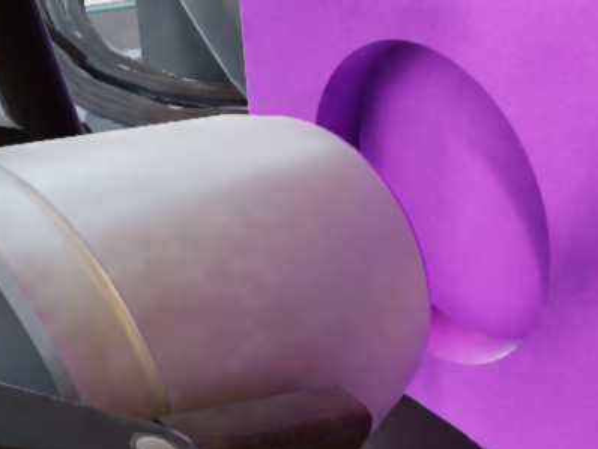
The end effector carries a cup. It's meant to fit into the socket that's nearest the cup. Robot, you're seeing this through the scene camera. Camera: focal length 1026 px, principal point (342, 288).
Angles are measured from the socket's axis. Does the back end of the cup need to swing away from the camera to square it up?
Yes

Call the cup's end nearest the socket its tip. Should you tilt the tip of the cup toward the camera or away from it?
toward

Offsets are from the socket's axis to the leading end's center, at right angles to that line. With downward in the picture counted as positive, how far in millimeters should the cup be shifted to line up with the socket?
-2.2 mm

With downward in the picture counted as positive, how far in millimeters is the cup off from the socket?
+2.2 mm

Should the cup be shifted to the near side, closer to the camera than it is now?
Yes
